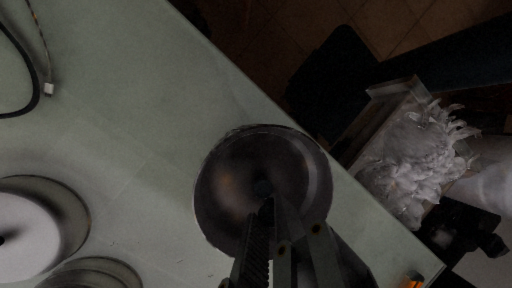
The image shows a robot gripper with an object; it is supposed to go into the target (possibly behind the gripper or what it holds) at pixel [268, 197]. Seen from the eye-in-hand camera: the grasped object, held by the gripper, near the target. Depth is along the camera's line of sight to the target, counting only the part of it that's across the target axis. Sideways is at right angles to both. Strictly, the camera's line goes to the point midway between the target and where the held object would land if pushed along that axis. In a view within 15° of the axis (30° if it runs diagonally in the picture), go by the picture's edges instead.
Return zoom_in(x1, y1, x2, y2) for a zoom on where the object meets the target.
zoom_in(120, 18, 390, 288)
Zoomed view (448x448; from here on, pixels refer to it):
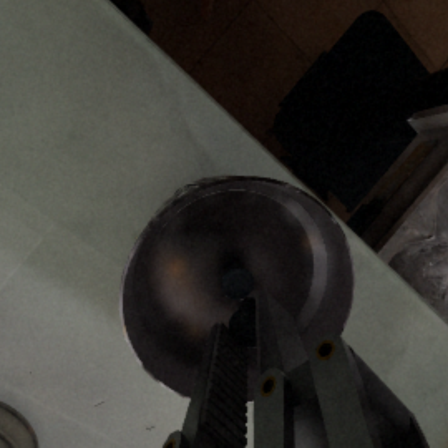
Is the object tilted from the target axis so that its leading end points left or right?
right
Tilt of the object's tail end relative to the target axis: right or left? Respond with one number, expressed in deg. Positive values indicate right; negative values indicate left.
-15
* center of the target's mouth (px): (246, 298)
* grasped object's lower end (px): (250, 309)
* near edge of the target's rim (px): (195, 193)
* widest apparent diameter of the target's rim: 235 px
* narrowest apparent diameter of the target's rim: 213 px
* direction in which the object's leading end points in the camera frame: [0.07, -0.25, 0.97]
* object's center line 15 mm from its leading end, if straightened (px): (257, 323)
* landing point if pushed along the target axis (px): (245, 298)
